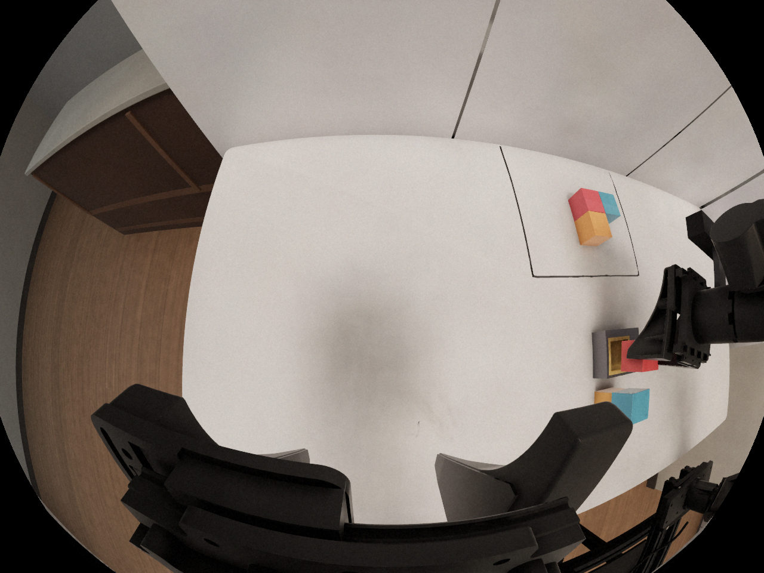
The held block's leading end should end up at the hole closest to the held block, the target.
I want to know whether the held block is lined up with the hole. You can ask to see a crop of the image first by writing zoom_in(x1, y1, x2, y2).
zoom_in(580, 300, 680, 400)
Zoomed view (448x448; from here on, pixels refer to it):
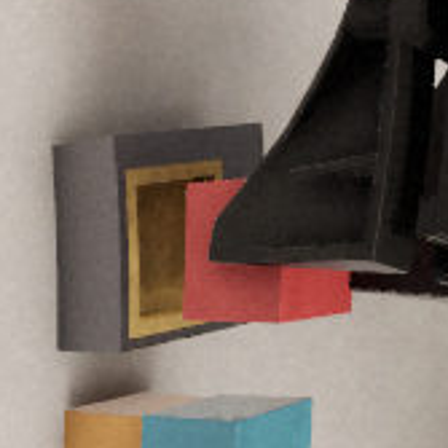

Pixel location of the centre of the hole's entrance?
(179, 246)

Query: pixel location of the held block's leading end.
(223, 249)

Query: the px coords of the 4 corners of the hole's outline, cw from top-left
(135, 184), (214, 174), (218, 305), (139, 321)

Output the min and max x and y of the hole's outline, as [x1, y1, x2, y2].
[135, 174, 218, 321]

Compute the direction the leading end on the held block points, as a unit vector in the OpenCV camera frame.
[0.00, 0.21, 0.98]

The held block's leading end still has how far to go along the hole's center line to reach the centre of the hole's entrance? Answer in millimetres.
20.0 mm

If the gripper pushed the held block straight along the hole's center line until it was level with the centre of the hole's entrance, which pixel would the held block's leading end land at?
(179, 252)

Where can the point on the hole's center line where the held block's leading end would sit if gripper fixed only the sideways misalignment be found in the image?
(223, 242)
